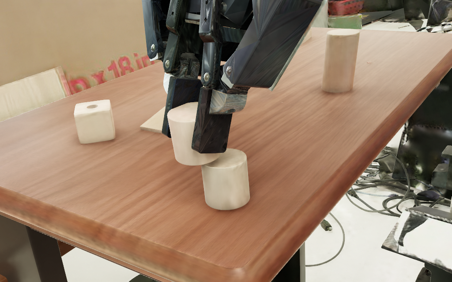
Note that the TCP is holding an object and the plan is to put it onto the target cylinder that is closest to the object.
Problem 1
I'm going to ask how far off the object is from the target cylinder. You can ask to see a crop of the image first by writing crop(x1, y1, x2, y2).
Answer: crop(130, 60, 280, 210)
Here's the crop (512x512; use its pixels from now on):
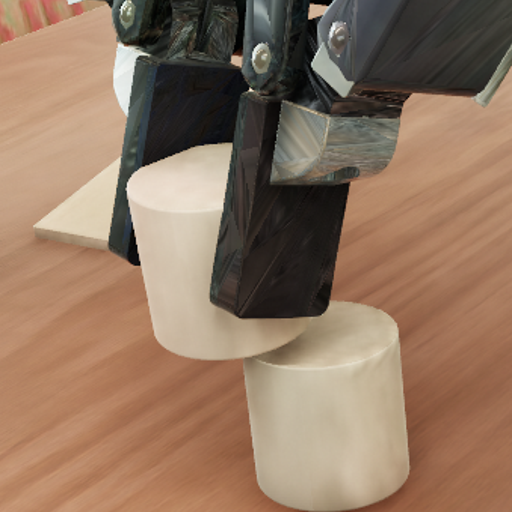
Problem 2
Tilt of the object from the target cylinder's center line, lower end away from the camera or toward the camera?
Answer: away
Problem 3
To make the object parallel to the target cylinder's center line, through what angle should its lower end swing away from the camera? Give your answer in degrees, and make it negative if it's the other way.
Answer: -3
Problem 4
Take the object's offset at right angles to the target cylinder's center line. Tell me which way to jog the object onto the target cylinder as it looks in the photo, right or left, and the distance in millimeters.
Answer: Right, 15.2 millimeters
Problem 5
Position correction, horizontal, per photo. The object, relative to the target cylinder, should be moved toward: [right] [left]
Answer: Right
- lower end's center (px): (234, 321)
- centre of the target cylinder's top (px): (319, 332)
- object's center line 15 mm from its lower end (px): (222, 248)
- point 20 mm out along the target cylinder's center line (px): (310, 230)
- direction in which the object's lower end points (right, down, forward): [0.11, 0.89, 0.45]
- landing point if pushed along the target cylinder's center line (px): (235, 337)
